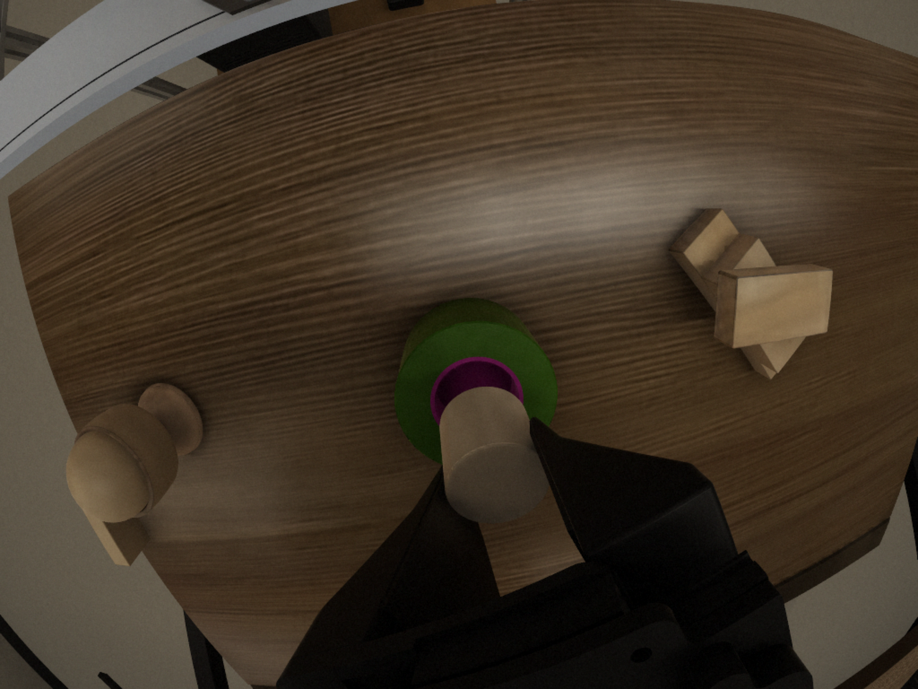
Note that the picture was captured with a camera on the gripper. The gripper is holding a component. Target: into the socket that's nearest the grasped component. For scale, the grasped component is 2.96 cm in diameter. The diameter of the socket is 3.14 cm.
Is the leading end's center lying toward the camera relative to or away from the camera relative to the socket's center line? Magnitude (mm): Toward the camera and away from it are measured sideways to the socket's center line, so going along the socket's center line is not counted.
Away, 1 mm
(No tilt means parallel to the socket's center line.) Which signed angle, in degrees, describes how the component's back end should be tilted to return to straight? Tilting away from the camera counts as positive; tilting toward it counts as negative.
-7°
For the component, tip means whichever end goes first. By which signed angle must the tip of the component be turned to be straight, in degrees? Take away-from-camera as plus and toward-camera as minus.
+7°
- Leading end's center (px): [483, 425]
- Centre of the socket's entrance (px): [477, 401]
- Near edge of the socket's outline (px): [469, 361]
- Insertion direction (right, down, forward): [-0.04, -0.30, 0.95]
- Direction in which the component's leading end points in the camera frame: [-0.08, -0.40, 0.91]
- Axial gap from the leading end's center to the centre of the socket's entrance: 17 mm
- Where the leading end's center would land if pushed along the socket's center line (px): [479, 402]
